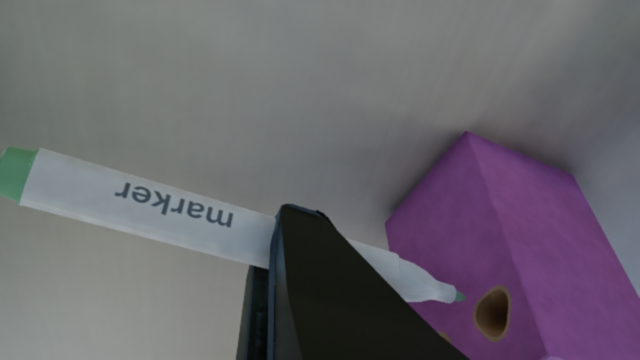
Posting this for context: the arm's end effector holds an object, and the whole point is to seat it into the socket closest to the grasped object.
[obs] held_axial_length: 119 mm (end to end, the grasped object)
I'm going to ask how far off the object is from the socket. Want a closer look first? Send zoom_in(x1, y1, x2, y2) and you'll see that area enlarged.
zoom_in(360, 160, 560, 360)
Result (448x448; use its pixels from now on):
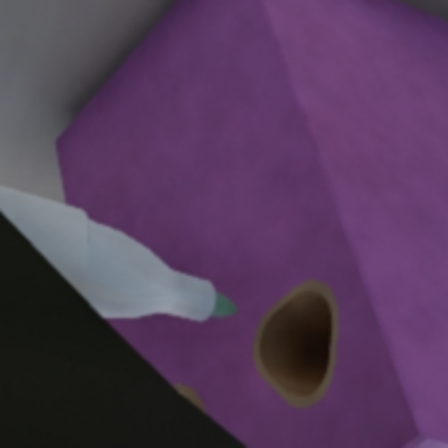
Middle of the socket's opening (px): (297, 343)
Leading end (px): (235, 309)
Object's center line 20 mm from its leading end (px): (101, 272)
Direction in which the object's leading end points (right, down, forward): [0.89, 0.30, 0.35]
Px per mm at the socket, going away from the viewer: 5.6
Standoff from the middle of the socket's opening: 7.4 mm
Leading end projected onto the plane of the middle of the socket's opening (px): (281, 323)
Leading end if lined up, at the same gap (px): (250, 330)
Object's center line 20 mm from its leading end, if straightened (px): (101, 272)
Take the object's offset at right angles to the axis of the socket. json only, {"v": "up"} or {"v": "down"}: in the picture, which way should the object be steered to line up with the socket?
{"v": "down"}
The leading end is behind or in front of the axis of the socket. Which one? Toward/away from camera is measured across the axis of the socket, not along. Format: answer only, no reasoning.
Behind
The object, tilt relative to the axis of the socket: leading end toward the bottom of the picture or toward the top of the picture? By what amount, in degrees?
0 degrees
